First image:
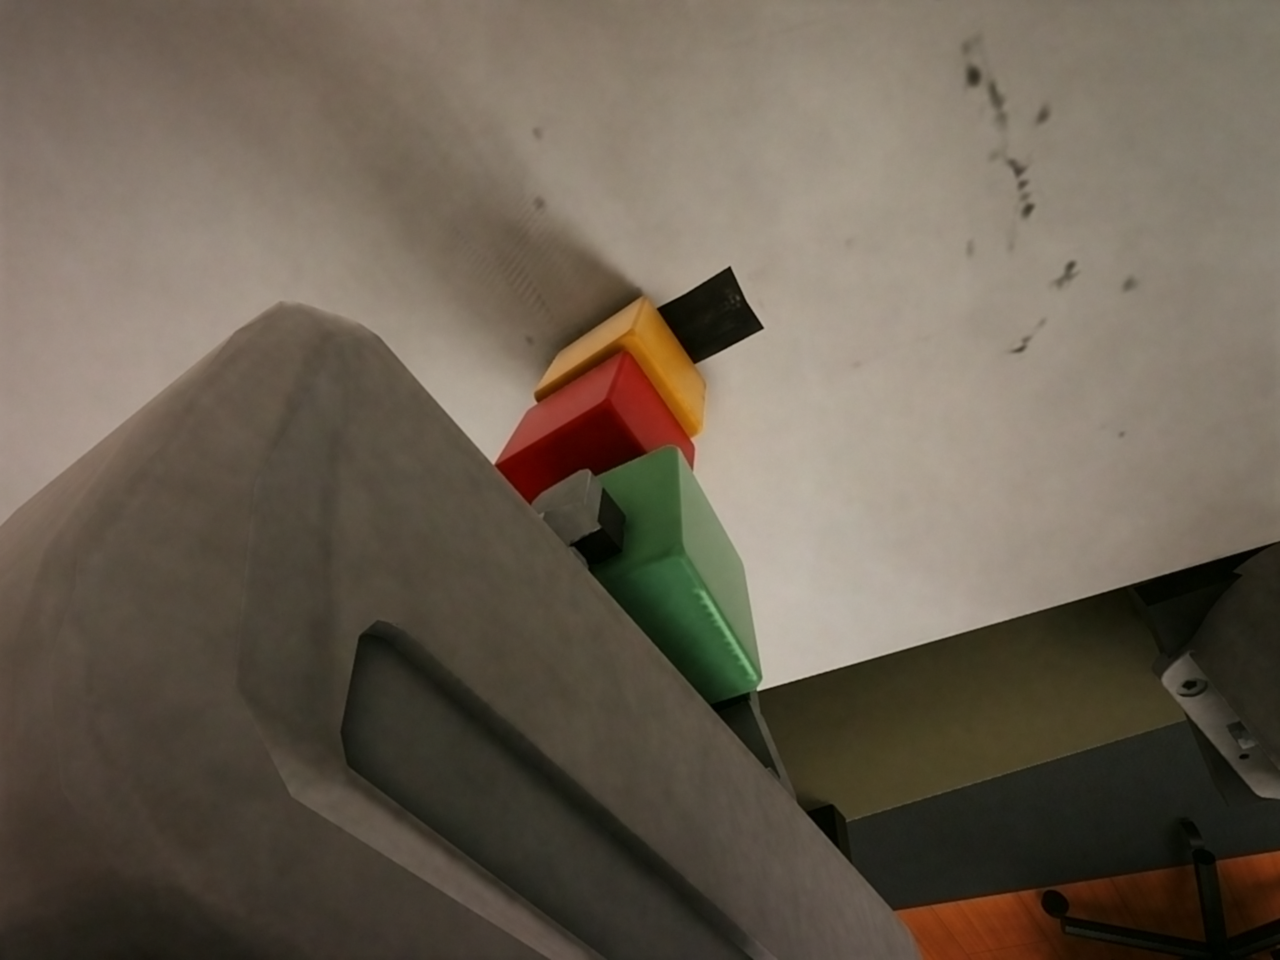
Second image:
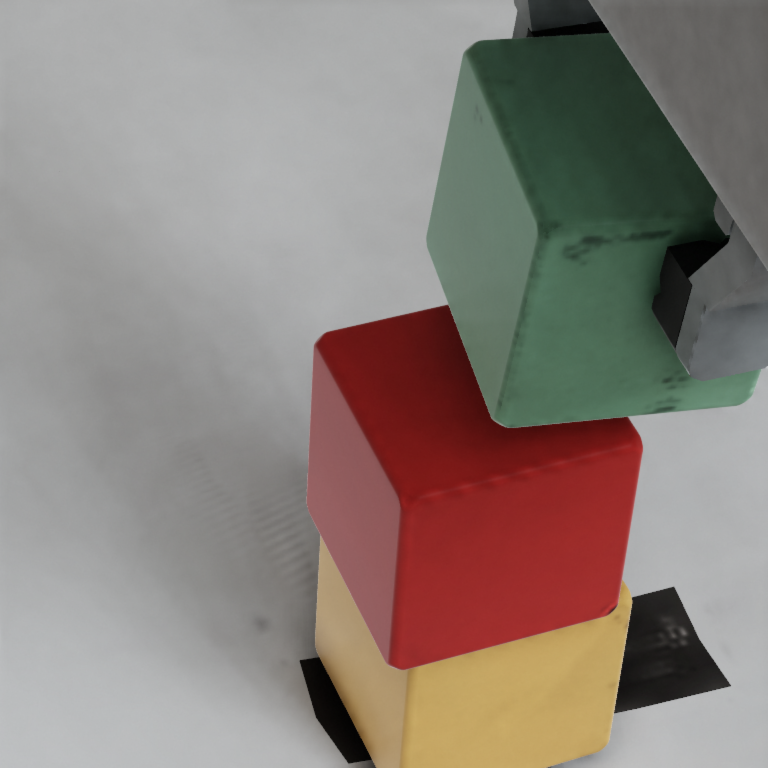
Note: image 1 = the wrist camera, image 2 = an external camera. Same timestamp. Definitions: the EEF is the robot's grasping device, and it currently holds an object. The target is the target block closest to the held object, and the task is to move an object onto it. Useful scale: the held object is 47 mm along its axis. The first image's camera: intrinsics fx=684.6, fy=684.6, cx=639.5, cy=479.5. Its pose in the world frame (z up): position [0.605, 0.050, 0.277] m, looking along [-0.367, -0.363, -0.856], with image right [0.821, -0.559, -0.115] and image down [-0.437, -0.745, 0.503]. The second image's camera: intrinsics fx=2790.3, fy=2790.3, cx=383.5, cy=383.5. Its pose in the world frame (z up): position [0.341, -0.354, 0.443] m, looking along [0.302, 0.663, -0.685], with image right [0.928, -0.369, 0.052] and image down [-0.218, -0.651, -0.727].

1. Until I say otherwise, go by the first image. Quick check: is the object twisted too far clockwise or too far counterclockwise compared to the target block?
clockwise

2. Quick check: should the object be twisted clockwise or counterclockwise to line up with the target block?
counterclockwise

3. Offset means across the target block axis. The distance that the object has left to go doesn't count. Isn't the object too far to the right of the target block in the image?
Yes

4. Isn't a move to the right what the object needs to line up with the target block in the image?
No

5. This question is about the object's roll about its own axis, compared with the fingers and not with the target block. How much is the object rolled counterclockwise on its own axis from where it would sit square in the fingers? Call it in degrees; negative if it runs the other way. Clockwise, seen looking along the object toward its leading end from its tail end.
-7

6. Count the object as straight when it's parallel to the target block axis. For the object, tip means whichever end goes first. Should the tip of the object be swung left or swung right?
It should be swung right.

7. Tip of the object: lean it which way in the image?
Right
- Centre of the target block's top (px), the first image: (589, 493)
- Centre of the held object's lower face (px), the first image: (637, 535)
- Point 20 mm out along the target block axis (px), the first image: (577, 529)
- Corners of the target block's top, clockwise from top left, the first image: (487, 471), (606, 399), (691, 515), (574, 573)
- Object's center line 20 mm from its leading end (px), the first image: (636, 580)
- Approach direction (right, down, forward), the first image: [0.11, -0.50, 0.86]
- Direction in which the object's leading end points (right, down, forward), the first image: [0.02, -0.53, 0.85]
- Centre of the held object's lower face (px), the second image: (584, 324)
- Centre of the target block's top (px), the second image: (476, 385)
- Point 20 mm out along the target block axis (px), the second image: (485, 303)
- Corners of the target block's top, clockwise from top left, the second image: (310, 331), (543, 278), (648, 441), (404, 502)
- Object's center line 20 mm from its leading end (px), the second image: (605, 241)
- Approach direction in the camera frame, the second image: [-0.05, 0.73, 0.68]
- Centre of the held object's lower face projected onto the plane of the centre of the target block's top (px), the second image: (572, 406)
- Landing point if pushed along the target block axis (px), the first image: (645, 498)
